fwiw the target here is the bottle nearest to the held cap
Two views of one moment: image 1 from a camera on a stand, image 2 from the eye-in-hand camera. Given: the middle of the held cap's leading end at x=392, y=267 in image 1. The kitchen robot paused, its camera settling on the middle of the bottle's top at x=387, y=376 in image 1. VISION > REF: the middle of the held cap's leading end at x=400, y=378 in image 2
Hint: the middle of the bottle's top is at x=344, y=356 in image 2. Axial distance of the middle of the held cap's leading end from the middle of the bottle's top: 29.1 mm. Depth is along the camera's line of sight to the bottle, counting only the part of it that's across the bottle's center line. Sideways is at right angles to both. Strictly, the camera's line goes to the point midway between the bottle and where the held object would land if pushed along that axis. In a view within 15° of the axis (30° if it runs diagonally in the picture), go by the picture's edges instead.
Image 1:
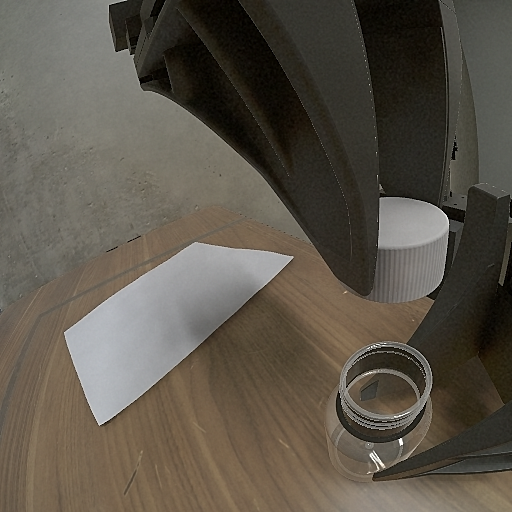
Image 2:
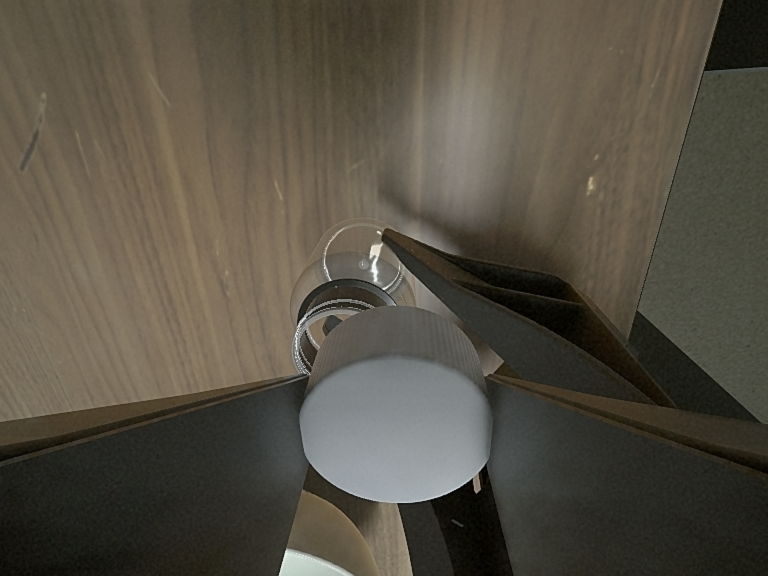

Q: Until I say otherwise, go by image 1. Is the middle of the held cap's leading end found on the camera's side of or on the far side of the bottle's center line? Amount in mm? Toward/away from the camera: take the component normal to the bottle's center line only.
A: far side, 22 mm
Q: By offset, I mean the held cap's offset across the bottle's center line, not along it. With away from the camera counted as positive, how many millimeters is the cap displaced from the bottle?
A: 22 mm
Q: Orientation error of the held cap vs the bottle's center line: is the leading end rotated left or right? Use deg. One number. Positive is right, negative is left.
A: 0
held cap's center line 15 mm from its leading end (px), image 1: x=392, y=225
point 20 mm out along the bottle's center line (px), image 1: x=394, y=337
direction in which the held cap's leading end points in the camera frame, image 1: [0.25, 0.86, 0.45]
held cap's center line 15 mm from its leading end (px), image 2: x=400, y=428
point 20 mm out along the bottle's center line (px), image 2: x=335, y=401
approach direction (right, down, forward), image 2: [0.03, -0.43, 0.90]
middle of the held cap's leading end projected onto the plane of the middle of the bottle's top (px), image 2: x=399, y=314
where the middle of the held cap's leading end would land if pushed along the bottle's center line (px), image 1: x=387, y=329
